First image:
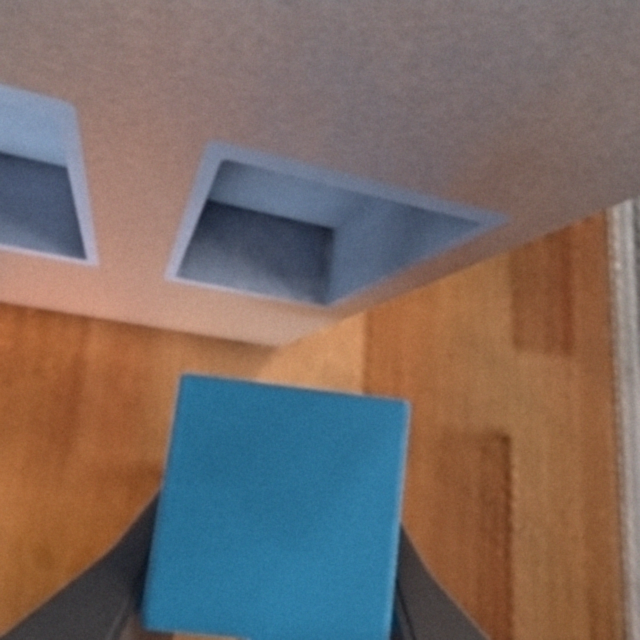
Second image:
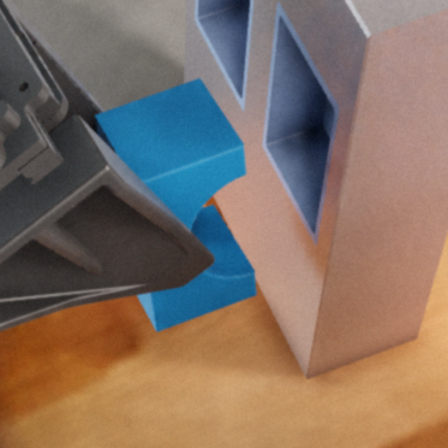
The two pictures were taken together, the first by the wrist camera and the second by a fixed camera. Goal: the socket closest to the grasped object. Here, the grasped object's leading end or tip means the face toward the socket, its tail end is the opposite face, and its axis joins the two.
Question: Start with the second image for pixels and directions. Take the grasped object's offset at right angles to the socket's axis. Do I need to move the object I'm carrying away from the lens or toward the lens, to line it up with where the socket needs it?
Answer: I need to move it toward the lens.
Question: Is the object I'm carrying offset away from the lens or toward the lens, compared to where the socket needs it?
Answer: It's offset away from the lens.
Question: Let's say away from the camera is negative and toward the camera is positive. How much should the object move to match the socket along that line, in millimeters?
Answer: +5 mm
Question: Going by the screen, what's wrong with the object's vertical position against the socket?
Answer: It's low
